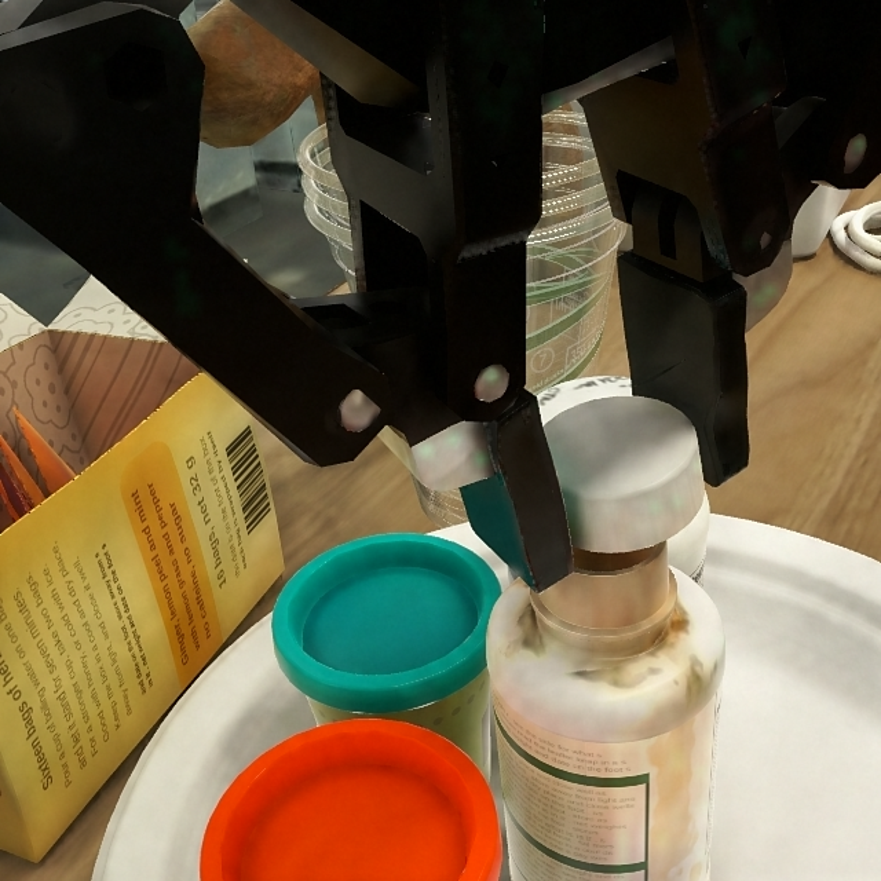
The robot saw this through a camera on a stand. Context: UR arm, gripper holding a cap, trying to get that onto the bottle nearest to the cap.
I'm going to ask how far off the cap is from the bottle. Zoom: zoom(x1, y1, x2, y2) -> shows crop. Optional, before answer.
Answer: zoom(470, 410, 730, 670)
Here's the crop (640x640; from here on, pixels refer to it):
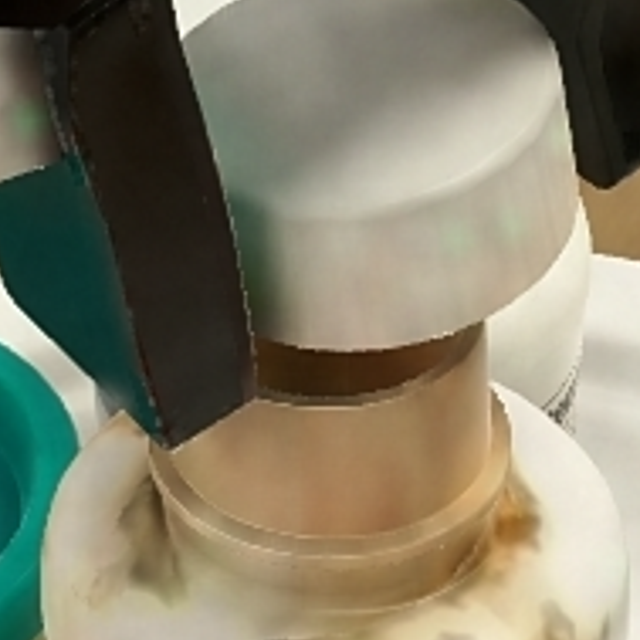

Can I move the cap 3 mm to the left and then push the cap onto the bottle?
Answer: Not yet. Swing the cap's rear end 7° to the right and 5° further from the camera, pivoting on its bottom. Then make that move, and guide it straight on.
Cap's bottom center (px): (368, 213)
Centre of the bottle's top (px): (325, 305)
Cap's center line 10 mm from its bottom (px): (350, 95)
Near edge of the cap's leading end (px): (372, 354)
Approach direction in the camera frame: [0.09, 0.85, 0.53]
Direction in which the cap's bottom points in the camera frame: [0.22, 0.79, 0.57]
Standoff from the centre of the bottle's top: 8 mm
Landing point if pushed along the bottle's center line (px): (368, 307)
